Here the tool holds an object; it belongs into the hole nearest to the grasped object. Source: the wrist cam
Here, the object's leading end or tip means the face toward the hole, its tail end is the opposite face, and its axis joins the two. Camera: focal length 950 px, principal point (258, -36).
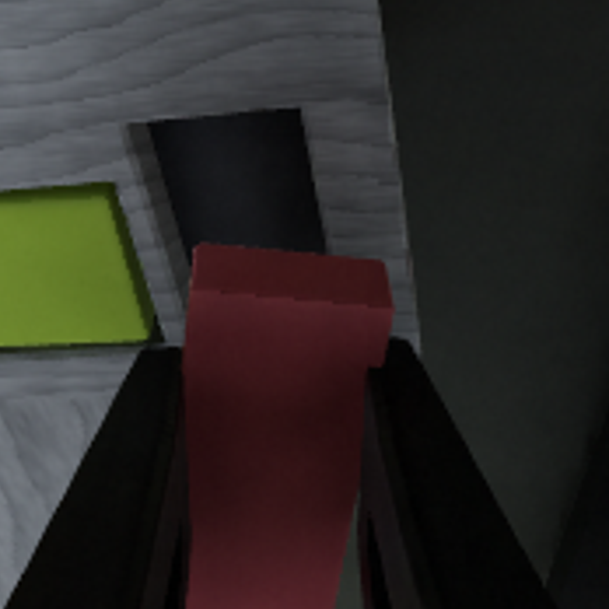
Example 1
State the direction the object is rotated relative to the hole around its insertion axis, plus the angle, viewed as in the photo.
clockwise, 16°
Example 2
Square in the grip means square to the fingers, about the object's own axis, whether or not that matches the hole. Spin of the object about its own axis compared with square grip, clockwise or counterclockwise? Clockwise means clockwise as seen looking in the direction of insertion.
clockwise
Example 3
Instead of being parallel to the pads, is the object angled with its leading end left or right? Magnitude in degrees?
0°
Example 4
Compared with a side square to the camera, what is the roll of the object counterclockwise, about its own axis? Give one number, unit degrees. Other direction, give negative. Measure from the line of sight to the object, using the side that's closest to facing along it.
-7
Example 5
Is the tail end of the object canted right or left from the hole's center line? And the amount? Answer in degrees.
right, 3°
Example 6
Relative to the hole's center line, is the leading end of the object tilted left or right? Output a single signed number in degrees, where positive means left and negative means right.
+3
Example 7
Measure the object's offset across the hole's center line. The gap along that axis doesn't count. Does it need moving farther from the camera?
Yes.
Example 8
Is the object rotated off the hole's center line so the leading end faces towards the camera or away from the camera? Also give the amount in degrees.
away, 11°
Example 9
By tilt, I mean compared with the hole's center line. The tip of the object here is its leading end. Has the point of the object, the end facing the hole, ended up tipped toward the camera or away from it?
Away from it
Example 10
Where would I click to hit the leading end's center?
(265, 416)
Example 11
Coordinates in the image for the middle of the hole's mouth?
(244, 253)
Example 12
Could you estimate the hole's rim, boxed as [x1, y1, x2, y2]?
[120, 107, 350, 371]
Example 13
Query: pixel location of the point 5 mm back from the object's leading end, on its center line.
(266, 455)
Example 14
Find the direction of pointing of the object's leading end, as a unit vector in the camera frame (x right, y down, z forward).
[0.00, -0.34, 0.94]
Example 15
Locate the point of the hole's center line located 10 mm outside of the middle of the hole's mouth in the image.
(238, 316)
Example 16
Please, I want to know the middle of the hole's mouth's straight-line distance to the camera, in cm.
13.0 cm
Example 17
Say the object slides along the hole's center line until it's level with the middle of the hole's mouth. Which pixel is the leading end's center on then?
(276, 239)
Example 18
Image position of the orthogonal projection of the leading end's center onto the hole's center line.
(227, 430)
